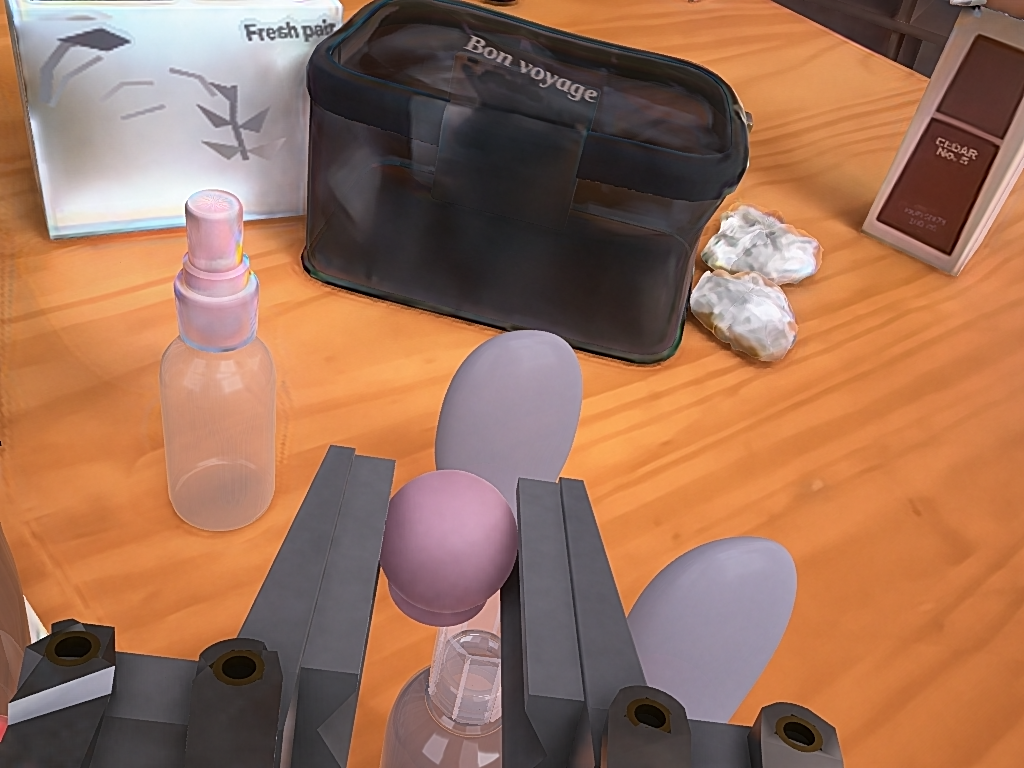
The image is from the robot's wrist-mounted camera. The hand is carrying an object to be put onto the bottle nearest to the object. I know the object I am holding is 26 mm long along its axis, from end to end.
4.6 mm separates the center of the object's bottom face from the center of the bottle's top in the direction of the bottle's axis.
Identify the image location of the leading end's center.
(438, 584)
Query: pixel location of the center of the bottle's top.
(487, 623)
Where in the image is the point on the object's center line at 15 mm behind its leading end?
(449, 533)
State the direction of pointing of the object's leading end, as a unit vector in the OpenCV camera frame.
[-0.17, 0.74, 0.65]
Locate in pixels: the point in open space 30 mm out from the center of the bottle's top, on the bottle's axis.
(513, 518)
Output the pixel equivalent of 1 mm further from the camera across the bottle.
4.4
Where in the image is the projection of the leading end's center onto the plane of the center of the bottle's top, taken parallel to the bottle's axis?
(436, 599)
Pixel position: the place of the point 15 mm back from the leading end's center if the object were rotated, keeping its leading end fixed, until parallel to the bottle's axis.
(448, 532)
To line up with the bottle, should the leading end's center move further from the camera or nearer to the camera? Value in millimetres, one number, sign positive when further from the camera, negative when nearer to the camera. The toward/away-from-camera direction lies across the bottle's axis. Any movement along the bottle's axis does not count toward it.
-3
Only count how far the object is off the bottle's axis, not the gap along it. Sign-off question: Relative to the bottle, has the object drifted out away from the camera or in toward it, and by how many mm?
Out away from the camera, 3 mm
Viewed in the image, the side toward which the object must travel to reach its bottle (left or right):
Right
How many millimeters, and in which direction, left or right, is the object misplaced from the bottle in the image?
11 mm, left
